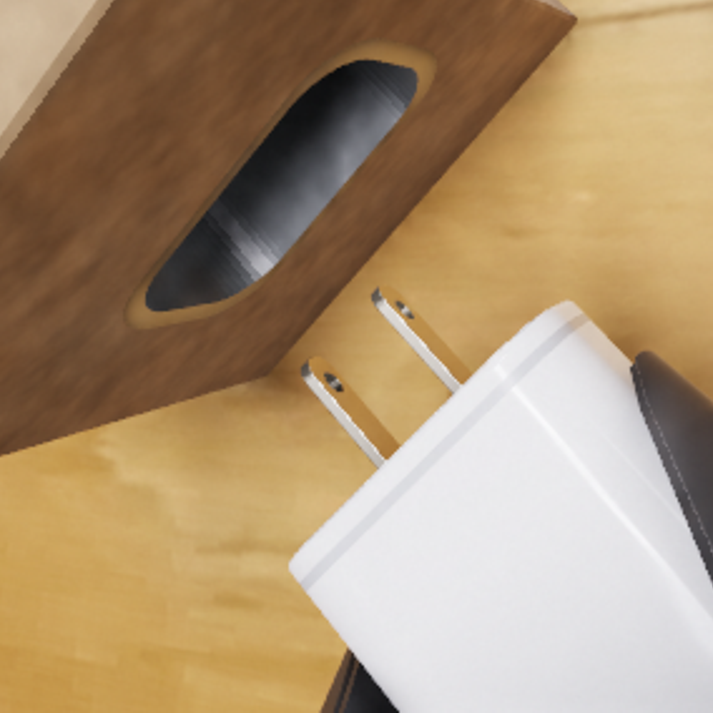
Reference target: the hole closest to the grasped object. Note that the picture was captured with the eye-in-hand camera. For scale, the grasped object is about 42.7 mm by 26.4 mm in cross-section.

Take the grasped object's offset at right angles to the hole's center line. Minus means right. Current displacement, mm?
5.3 mm
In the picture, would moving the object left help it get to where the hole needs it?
No
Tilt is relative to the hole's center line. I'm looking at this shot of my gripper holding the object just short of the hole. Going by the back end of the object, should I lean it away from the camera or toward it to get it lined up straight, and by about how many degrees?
Toward the camera, 4°
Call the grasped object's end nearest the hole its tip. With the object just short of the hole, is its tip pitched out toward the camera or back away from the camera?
Out toward the camera
